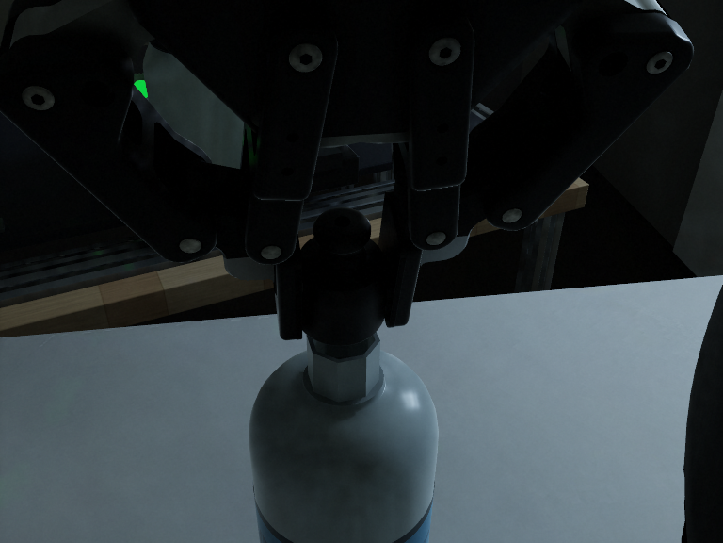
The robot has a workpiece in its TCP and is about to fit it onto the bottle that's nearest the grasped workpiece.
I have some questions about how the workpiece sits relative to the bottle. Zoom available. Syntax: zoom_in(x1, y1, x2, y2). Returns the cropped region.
zoom_in(190, 160, 490, 460)
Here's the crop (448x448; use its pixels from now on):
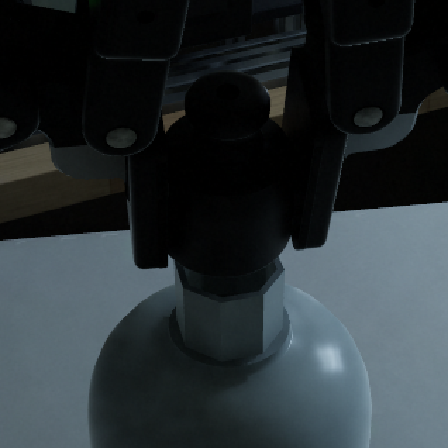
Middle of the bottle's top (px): [228, 265]
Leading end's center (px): [223, 226]
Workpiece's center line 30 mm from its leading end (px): [227, 119]
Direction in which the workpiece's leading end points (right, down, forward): [-0.04, 0.70, 0.71]
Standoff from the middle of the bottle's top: 6.1 mm
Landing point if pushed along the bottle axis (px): [223, 250]
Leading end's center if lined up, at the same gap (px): [228, 241]
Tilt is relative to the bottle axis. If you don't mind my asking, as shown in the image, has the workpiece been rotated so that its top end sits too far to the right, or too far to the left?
Its top end sits 2° too far to the right.
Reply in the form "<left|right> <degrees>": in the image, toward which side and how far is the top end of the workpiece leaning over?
right 2
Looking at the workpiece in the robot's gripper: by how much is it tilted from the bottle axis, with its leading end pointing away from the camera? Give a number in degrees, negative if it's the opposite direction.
11
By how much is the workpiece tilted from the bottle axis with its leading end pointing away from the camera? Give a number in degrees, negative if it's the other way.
11
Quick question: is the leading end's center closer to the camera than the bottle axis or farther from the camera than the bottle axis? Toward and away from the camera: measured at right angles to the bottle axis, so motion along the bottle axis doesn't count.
Farther
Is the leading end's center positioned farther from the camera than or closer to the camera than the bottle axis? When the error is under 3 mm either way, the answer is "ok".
Farther
